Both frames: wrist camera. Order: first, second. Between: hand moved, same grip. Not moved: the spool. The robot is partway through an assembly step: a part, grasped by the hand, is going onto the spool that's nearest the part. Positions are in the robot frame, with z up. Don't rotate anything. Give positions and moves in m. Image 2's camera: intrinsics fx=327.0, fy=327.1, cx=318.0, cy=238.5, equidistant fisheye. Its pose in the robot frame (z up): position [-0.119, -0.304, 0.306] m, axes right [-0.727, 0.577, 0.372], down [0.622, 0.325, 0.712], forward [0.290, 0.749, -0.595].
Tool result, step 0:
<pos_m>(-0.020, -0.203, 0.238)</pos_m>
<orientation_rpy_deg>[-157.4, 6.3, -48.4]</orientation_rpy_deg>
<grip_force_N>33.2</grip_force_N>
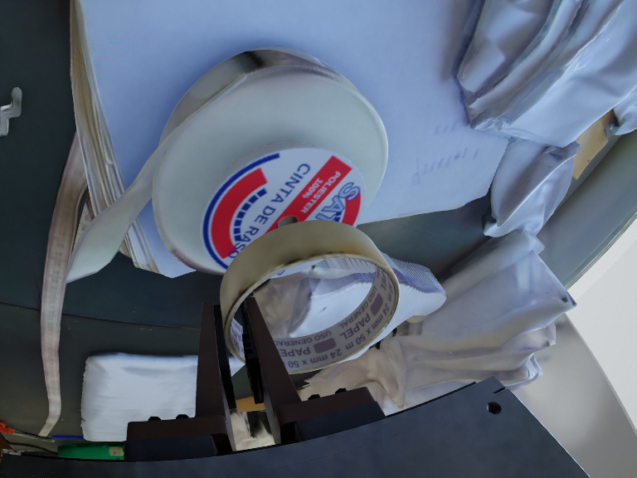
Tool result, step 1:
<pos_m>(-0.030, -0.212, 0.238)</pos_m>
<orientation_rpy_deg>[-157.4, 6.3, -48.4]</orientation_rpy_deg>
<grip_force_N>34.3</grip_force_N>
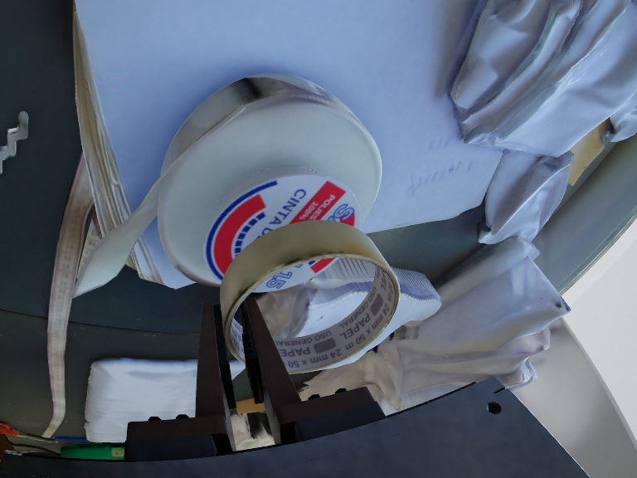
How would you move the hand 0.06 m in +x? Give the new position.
(0.030, -0.212, 0.238)

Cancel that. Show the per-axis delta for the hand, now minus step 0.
(-0.010, -0.009, 0.000)
